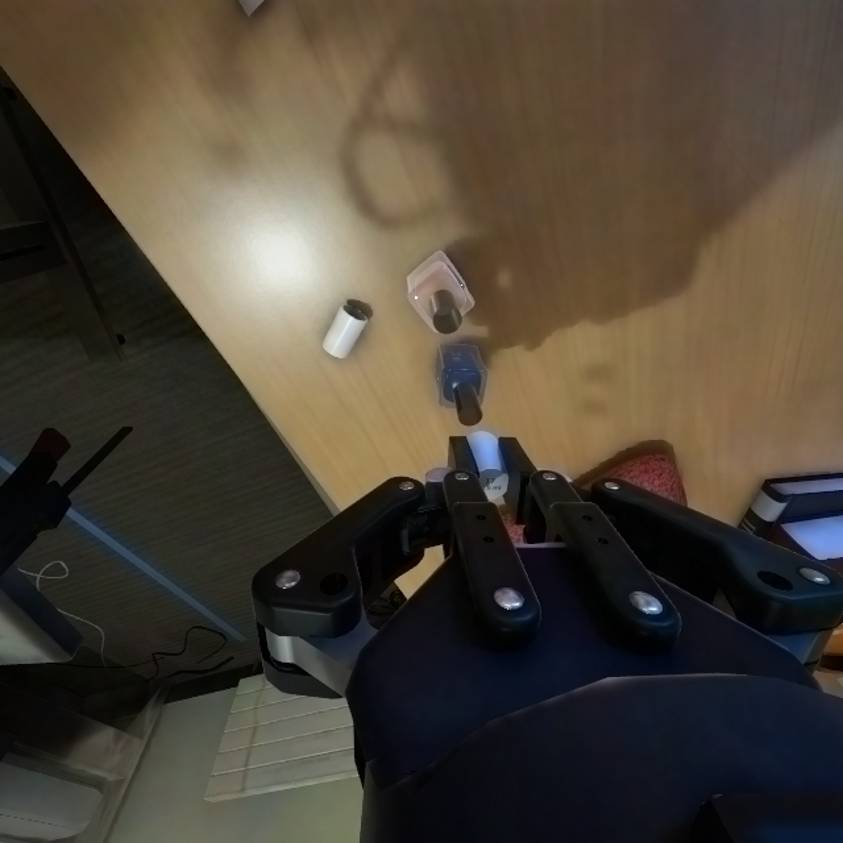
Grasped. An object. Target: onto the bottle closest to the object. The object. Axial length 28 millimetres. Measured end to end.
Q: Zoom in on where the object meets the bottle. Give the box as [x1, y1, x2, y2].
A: [390, 390, 540, 540]
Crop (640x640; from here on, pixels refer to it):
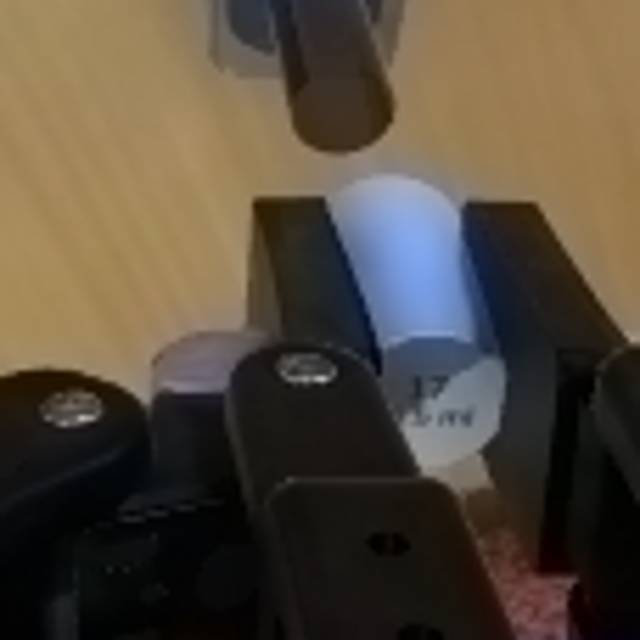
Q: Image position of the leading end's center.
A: (382, 242)
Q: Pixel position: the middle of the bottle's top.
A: (343, 111)
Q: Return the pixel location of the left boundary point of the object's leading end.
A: (306, 262)
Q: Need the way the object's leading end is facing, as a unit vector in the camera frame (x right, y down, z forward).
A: [-0.01, -0.50, 0.87]
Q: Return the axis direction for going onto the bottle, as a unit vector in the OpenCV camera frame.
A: [-0.05, -0.57, 0.82]
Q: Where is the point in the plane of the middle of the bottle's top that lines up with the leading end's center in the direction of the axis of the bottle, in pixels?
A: (343, 100)
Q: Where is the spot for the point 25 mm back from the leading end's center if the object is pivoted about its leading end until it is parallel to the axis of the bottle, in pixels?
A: (427, 404)
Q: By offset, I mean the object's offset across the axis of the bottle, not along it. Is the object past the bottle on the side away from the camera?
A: No
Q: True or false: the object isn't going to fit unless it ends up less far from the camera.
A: False
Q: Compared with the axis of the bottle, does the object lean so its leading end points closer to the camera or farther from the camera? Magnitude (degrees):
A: Farther, 5°
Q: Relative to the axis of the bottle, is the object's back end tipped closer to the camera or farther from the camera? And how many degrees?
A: Closer, 5°
